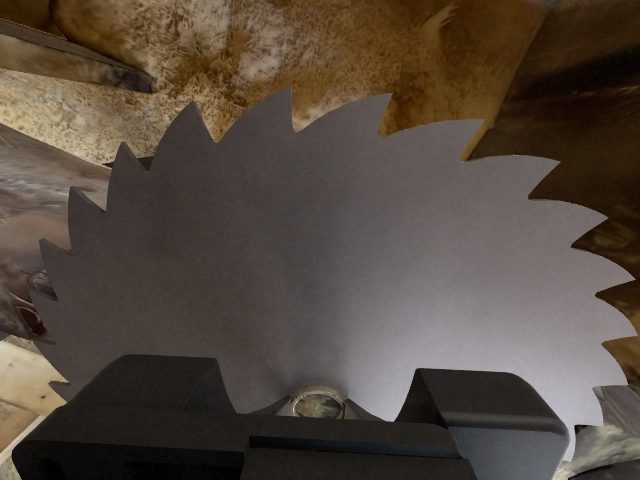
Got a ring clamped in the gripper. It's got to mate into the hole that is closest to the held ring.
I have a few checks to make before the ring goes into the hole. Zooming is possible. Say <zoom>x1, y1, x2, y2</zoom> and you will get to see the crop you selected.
<zoom>270, 360, 370, 460</zoom>
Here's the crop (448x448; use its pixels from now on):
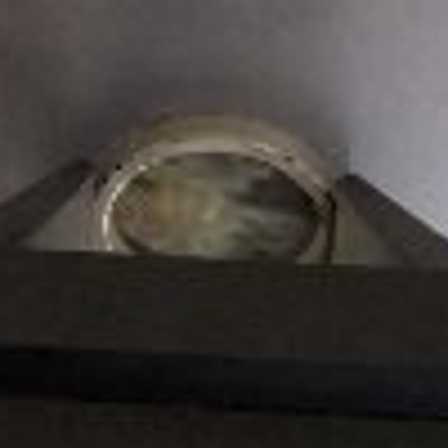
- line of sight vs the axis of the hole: 55°
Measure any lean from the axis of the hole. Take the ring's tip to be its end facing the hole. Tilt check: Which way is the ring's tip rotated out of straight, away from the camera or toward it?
The tip is rotated 4° away from the camera.
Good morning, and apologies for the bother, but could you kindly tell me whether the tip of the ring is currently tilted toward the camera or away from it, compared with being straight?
Away
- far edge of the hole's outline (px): x=209, y=280
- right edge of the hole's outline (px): x=338, y=209
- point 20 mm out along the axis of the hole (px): x=203, y=379
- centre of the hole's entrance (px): x=213, y=200
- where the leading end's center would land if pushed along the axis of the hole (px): x=216, y=190
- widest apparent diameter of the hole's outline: 247 px
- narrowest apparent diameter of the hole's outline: 166 px
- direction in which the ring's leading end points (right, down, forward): [0.04, -0.33, 0.94]
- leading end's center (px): x=215, y=208
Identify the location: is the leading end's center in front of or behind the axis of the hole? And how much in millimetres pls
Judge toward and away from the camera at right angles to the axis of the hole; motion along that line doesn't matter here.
in front, 1.8 mm
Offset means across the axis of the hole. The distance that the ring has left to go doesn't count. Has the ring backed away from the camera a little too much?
No
